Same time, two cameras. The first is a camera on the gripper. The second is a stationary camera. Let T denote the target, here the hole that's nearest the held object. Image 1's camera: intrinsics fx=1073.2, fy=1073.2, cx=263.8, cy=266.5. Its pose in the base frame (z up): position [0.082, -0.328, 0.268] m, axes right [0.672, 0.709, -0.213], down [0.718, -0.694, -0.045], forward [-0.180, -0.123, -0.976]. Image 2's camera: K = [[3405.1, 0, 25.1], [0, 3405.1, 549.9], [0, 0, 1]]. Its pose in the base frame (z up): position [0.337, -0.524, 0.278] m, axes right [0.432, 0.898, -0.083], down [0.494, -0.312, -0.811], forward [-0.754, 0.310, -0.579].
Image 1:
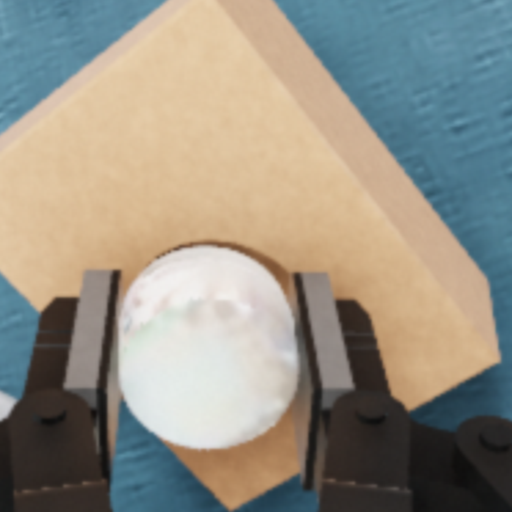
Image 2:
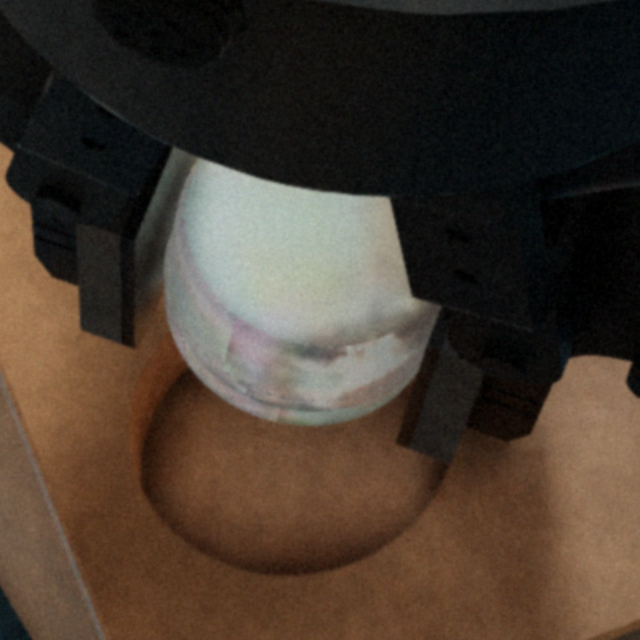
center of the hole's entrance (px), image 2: [290, 423]
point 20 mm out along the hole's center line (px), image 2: [276, 345]
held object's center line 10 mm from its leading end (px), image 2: [310, 260]
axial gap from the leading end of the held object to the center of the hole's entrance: 14 mm
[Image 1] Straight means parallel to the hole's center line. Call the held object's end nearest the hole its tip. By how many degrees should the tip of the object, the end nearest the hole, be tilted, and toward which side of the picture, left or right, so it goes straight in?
9.7° to the right
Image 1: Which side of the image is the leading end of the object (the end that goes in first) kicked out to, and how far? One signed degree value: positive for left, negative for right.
9.7°
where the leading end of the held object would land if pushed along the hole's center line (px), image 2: [309, 356]
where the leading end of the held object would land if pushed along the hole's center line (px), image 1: [216, 286]
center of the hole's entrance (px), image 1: [219, 325]
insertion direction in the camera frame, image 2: [0.15, 0.40, 0.90]
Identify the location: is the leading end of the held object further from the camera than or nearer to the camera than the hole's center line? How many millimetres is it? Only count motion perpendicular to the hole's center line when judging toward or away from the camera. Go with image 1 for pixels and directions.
nearer, 8 mm
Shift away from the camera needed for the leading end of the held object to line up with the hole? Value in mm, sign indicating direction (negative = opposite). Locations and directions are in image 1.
8
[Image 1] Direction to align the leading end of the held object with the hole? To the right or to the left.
right
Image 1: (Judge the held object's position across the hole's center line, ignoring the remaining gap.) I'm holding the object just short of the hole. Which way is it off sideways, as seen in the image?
Left.
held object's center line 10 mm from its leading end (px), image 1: [207, 348]
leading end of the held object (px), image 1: [205, 322]
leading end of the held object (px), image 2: [300, 301]
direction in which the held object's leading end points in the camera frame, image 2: [-0.04, 0.39, 0.92]
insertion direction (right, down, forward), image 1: [0.11, -0.46, 0.88]
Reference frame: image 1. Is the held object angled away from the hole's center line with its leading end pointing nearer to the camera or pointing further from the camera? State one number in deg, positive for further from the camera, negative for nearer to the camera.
5.2
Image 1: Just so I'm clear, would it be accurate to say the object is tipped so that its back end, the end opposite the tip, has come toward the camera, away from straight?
Yes
